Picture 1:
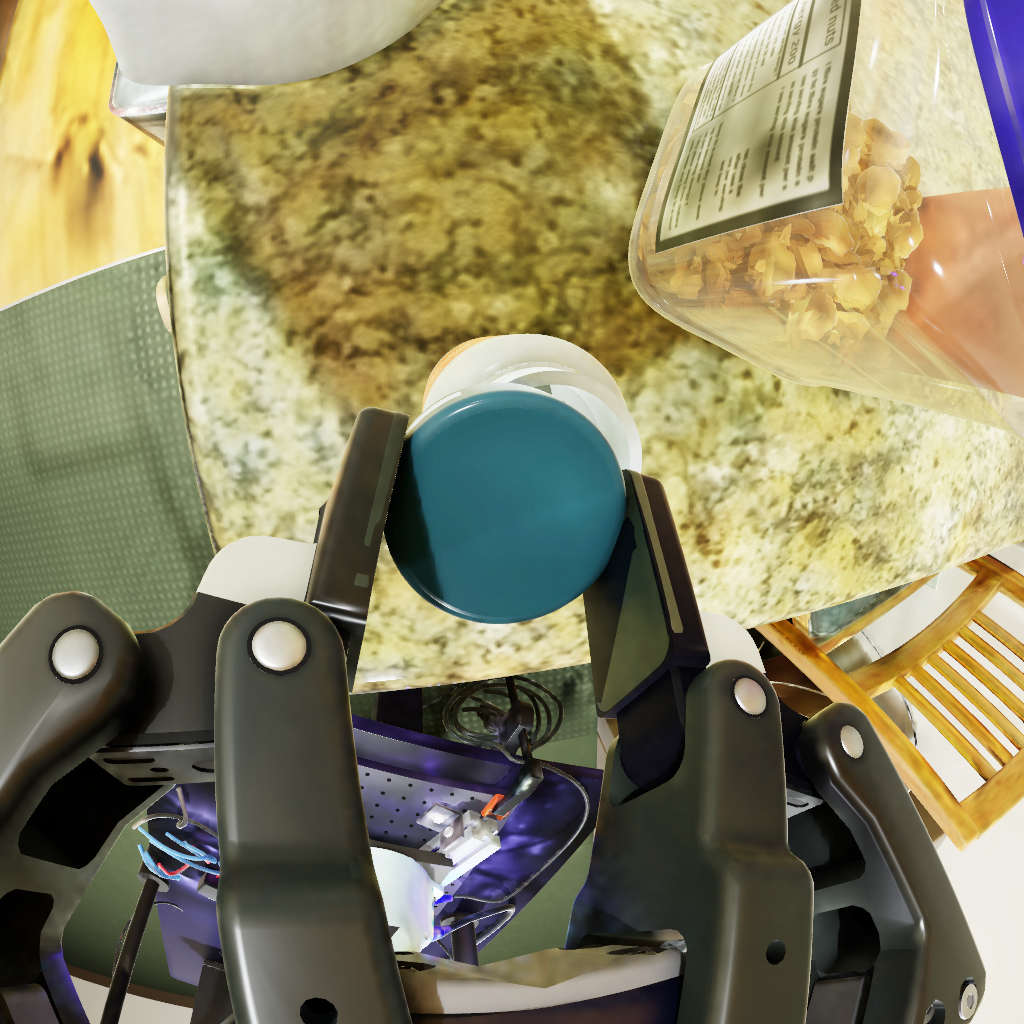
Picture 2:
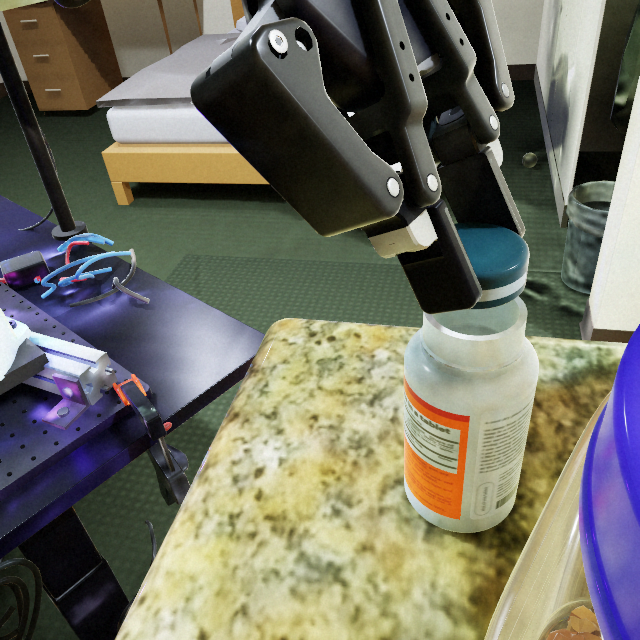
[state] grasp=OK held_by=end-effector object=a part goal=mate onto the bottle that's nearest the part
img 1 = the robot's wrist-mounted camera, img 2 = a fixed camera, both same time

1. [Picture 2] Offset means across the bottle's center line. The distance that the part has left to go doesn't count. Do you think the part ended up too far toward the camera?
No
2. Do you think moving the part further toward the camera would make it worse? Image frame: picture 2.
No
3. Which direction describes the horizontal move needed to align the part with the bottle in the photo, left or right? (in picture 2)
Right
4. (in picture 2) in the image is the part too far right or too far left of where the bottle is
too far left
